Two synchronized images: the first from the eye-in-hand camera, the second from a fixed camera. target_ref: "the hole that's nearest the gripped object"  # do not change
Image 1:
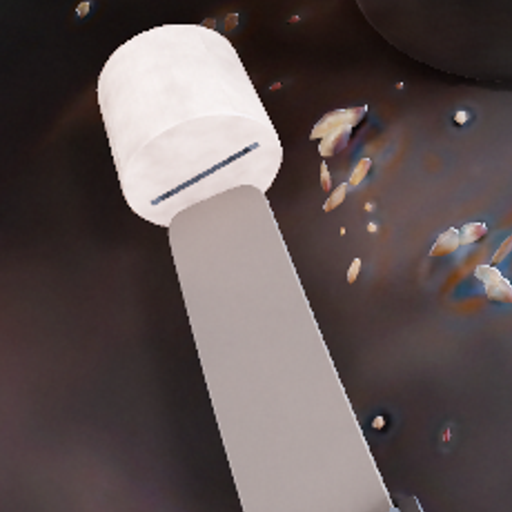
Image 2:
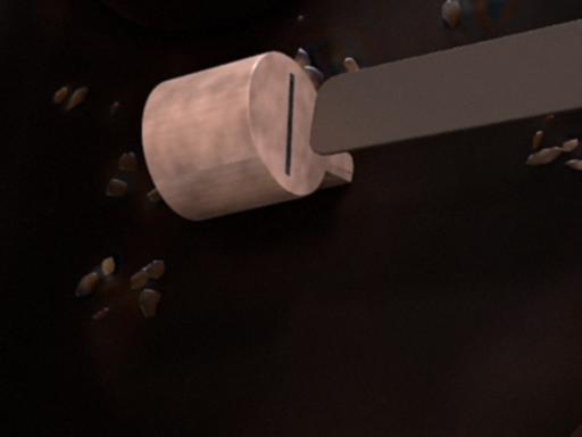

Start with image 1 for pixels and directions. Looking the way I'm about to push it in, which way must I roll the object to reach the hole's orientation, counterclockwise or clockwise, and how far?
Counterclockwise, 6°.

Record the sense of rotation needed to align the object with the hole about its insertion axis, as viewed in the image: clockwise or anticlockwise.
anticlockwise

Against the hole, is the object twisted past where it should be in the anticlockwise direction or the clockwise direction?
clockwise

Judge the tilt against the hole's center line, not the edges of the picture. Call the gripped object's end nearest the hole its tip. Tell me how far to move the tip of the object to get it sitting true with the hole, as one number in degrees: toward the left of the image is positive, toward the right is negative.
3°

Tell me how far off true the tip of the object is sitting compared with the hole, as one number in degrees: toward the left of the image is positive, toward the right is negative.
-3°
